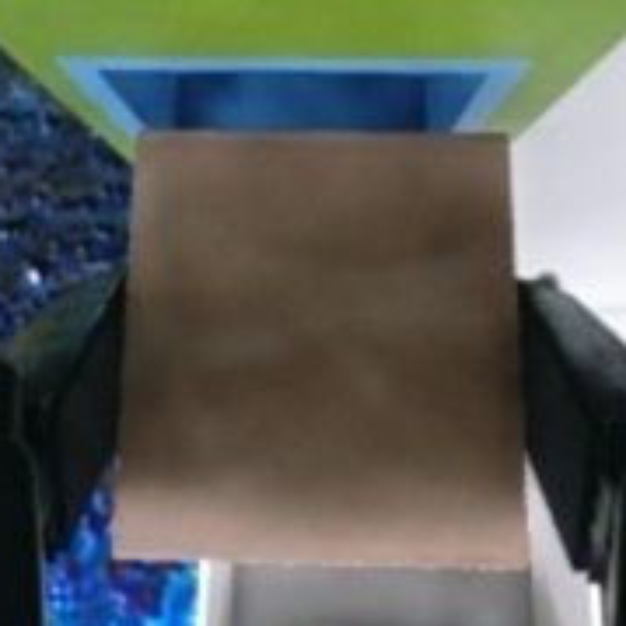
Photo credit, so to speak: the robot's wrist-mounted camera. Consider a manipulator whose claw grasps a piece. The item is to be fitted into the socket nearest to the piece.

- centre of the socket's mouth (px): [296, 126]
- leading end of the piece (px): [319, 158]
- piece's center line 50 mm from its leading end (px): [317, 441]
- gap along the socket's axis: 5.4 mm
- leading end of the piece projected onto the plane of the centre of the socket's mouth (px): [319, 131]
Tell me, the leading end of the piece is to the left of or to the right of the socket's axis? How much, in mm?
right, 4.4 mm
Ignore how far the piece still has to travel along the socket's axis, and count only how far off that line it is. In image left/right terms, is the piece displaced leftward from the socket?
No
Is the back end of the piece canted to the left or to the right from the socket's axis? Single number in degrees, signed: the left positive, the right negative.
0
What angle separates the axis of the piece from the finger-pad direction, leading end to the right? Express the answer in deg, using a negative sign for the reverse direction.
0
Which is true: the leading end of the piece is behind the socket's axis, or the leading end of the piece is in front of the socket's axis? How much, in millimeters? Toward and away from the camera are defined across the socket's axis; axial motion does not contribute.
Hard to tell from this view: somewhere between 1.0 mm behind and 12.0 mm behind. A closer look or another angle would help.
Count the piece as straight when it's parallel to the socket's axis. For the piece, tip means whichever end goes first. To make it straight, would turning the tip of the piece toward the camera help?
No
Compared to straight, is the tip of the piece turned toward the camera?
Yes
